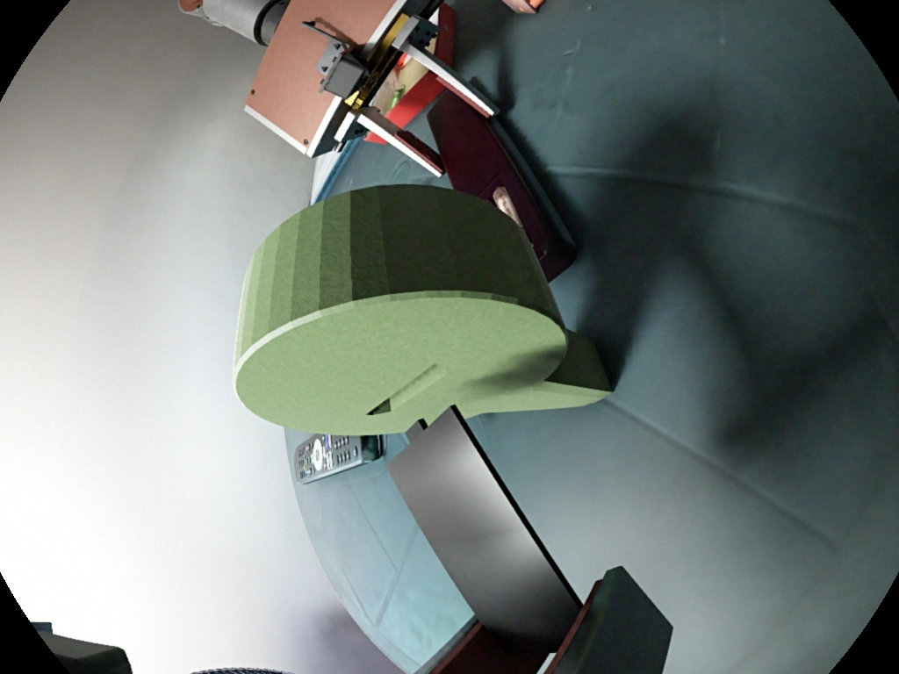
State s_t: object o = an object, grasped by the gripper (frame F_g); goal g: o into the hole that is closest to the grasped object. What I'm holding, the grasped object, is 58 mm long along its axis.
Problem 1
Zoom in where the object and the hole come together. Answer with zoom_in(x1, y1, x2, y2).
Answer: zoom_in(230, 244, 660, 674)
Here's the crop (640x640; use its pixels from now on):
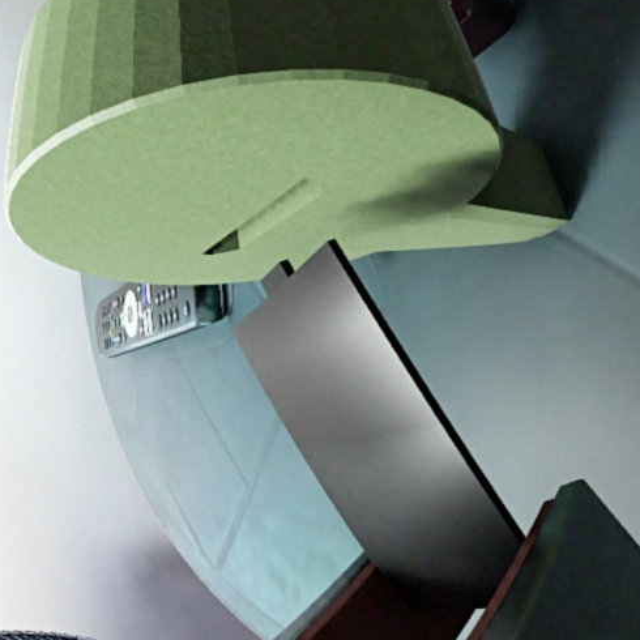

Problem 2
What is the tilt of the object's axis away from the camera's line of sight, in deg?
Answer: 77

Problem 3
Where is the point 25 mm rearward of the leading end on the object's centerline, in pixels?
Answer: (364, 424)

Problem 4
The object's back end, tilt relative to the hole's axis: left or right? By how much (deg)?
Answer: 19° right

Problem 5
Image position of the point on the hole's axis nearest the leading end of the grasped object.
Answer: (268, 271)

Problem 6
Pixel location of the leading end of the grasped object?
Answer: (273, 270)

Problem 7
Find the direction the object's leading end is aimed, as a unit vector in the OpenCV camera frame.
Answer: [-0.50, -0.77, 0.39]

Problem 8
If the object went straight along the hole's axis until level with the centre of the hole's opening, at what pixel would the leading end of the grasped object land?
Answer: (265, 222)

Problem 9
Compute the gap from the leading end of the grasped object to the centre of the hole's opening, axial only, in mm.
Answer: 7

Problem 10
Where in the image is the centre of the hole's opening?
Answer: (261, 223)

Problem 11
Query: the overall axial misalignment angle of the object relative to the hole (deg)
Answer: 19
